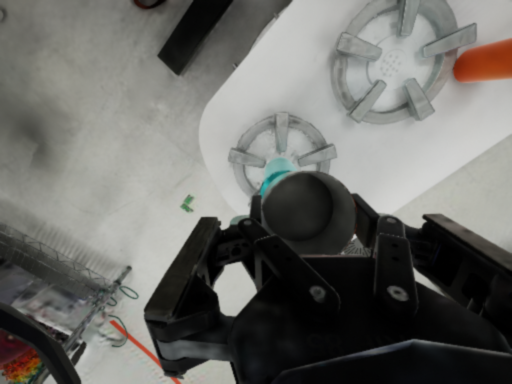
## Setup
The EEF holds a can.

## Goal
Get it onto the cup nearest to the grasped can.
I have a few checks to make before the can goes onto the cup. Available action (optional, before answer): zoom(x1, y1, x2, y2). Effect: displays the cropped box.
zoom(240, 130, 380, 270)
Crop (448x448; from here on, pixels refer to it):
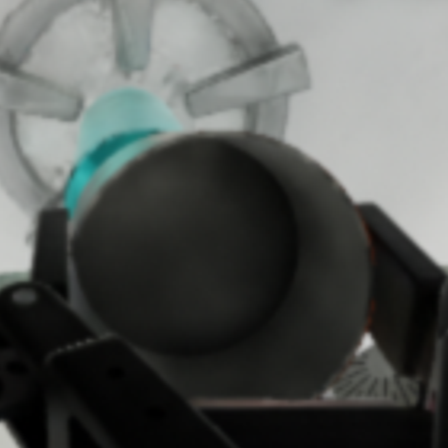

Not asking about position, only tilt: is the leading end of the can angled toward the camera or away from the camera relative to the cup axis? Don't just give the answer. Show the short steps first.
Leading end at (180, 243)
50 mm back along its center line: (214, 280)
If it were straight, that would be at (211, 346)
The difference has a component of 58.0 px toward the camera
At about 3.79 px/mm, that's 58.0 / 3.79 = 15.3 mm
Its rear end leans asin(15.3 / 50) = 18° that way, so its leading end points away from the camera
Answer: away

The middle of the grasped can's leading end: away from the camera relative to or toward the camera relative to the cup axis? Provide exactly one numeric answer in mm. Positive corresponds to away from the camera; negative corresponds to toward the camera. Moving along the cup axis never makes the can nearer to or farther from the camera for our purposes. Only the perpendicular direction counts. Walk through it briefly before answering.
Leading end at (180, 243), cup at (142, 205)
Gap along the axis ≈ 12.7 mm
Pushed straight on, it lands at (175, 224)
Its miss has a component of 25.6 px away from the camera
Scale that way ≈ 2.94 px/mm
Offset = 25.6 / 2.94 = 8.7 mm
Answer: +8.7

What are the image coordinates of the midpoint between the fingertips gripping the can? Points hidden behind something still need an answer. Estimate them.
(196, 231)

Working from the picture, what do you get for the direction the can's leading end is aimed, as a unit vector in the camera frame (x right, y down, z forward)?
[0.04, -0.10, 0.99]
